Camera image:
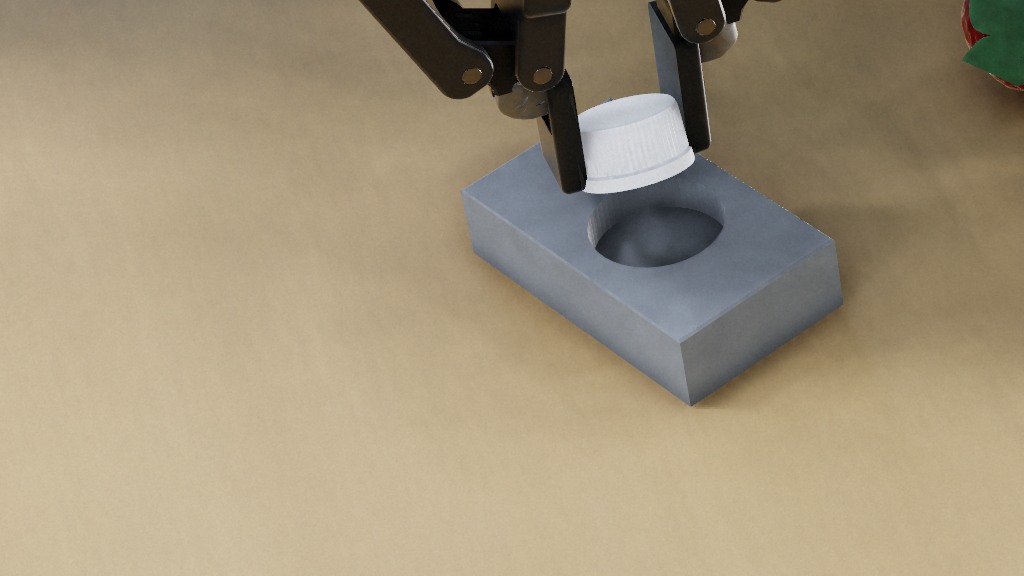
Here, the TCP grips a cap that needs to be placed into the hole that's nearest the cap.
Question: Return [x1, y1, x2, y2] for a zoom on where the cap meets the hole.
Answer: [510, 50, 780, 320]
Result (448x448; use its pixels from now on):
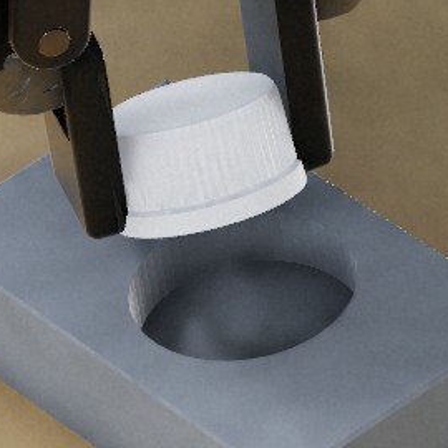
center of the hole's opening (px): (242, 285)
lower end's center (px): (210, 203)
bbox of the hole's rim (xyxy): [128, 211, 357, 360]
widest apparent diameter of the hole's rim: 230 px
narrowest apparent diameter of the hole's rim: 145 px
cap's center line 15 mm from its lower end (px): (187, 114)
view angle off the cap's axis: 75°
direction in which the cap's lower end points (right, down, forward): [0.25, 0.93, 0.28]
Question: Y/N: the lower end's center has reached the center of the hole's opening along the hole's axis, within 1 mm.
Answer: no
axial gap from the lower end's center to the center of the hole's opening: 11.7 mm
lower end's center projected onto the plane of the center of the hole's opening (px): (220, 260)
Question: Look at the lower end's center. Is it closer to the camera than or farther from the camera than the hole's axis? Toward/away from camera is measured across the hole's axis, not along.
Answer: farther
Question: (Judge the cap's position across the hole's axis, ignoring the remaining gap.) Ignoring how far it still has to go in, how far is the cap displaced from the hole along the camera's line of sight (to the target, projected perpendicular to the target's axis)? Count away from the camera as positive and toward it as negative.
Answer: +7.0 mm
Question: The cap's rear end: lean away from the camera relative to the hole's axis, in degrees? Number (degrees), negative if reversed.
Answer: +24
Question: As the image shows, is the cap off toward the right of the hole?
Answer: No
